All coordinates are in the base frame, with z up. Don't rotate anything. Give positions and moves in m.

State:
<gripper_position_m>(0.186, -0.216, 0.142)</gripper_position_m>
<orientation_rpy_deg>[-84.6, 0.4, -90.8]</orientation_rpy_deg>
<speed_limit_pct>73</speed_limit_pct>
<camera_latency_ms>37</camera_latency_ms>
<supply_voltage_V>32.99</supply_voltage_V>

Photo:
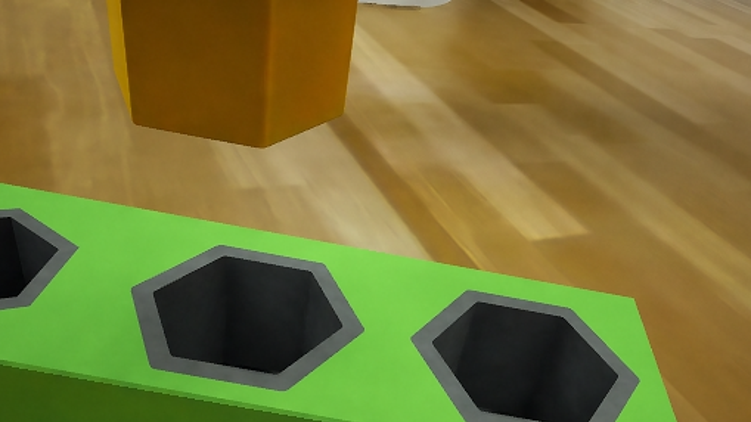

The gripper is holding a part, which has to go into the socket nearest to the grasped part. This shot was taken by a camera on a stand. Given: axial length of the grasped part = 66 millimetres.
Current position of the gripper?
(0.186, -0.216, 0.142)
